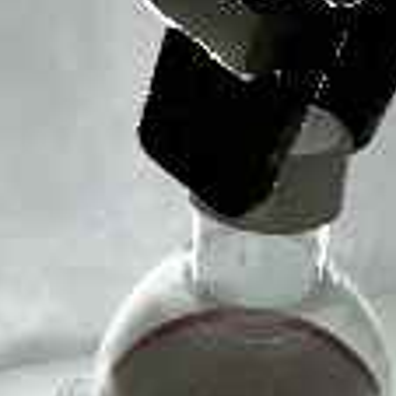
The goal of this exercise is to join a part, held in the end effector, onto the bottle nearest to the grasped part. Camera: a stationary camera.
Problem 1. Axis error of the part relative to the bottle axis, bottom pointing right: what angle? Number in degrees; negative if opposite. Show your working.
Bottom at [265, 192]
10 mm back along its center line: [270, 140]
If it were straight, that would be at [270, 143]
The difference has a component of 0.5 px right
At about 6.06 px/mm, that's 0.5 / 6.06 = 0.1 mm
Its upper end leans asin(0.1 / 10) = 1° that way, so its bottom points left
So: -1
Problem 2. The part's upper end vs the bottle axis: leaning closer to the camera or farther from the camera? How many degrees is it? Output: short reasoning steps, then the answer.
If it were straight, the part would be seen about 55° from end-on
It's seen about 62° from end-on
Its upper end leans 62 - 55 = 7° farther from the camera, so its bottom points closer to the camera
So: 7 degrees farther
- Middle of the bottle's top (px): [258, 263]
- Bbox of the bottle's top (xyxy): [179, 216, 333, 318]
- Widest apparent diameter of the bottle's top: 155 px
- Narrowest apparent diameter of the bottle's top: 100 px
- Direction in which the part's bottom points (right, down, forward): [-0.16, 0.81, 0.57]
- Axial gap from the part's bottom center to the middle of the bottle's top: 15.6 mm
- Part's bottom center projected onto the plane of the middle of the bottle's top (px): [258, 260]
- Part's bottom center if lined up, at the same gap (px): [265, 195]
